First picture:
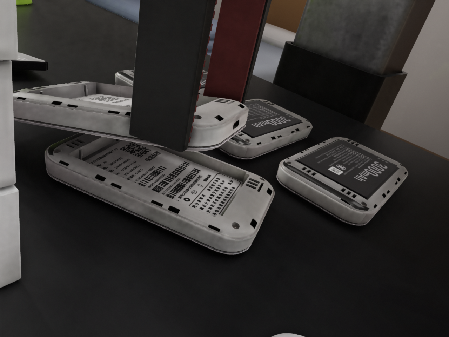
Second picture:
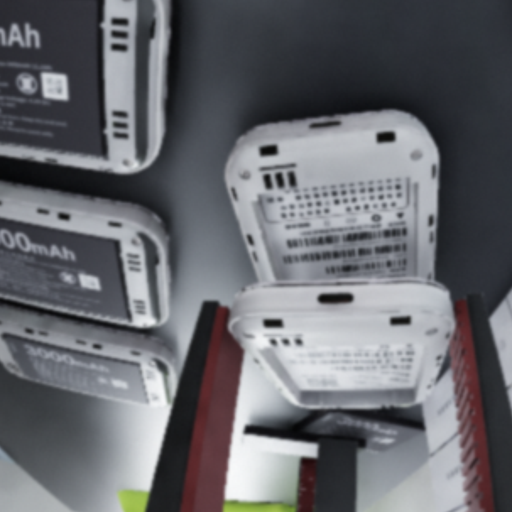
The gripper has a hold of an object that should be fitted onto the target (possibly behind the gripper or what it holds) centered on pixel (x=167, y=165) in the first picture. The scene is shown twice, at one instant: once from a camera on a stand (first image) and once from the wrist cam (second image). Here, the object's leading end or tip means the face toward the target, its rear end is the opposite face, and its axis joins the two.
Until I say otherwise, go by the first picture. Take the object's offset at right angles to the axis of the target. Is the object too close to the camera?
No.
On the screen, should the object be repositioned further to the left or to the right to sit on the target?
It should be repositioned further to the right.
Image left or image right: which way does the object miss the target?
Image left
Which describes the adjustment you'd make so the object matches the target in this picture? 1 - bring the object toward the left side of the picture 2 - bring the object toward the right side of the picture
2
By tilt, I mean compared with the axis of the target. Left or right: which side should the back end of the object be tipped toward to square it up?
Right
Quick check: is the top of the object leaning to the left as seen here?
Yes.
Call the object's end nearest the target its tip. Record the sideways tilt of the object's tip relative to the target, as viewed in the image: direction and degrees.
Right, 9°
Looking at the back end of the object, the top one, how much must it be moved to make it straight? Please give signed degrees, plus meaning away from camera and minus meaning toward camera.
-10°
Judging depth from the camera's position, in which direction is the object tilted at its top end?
Away from the camera's position
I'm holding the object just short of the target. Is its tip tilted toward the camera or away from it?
Toward the camera.
